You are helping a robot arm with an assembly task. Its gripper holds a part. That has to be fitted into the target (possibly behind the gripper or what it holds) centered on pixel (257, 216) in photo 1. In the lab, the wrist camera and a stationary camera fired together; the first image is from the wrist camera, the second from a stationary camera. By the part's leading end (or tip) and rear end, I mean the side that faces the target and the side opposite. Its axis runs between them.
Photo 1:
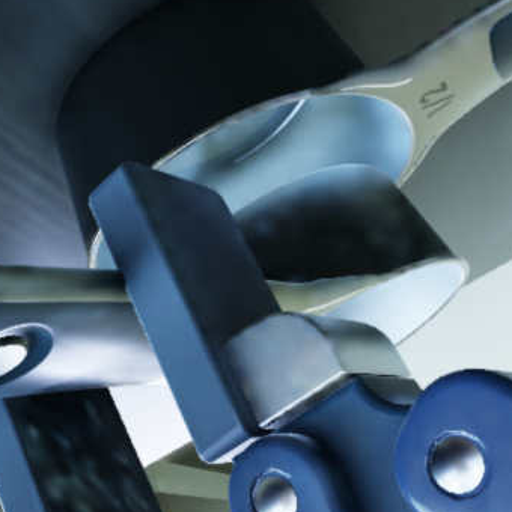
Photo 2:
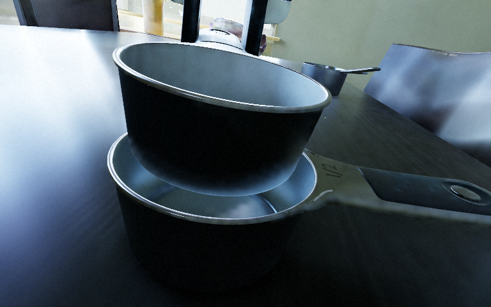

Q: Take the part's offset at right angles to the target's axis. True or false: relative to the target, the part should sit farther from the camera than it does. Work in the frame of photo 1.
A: False
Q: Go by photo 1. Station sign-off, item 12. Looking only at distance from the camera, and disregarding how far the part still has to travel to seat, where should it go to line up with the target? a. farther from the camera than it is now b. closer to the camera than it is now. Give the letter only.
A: b
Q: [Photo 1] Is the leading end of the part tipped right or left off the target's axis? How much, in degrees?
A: Left, 4°
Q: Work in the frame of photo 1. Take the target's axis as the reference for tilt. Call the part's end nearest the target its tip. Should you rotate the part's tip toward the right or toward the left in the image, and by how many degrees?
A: Toward the right, 4°
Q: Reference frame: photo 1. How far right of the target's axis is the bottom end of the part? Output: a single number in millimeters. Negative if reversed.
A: 0.2
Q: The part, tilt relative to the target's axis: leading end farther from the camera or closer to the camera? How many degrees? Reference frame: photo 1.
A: Closer, 4°
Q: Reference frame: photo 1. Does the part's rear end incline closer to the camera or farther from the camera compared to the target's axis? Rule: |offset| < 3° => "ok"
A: Farther
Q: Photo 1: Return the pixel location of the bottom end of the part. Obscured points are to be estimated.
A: (273, 244)
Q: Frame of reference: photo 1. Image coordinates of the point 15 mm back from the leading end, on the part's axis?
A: (310, 304)
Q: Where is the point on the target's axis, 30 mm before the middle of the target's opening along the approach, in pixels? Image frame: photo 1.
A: (324, 342)
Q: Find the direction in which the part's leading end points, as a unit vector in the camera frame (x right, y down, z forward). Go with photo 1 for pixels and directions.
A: [-0.46, -0.80, 0.39]
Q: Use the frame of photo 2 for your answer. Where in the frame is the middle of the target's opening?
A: (220, 151)
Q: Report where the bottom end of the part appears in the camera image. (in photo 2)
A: (217, 145)
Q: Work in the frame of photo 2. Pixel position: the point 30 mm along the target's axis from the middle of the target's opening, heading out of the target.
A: (231, 66)
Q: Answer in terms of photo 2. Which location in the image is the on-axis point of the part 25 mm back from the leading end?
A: (229, 70)
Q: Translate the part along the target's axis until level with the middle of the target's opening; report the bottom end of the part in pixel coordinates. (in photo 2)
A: (215, 157)
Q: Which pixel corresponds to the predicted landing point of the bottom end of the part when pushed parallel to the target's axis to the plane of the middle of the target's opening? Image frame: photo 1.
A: (263, 226)
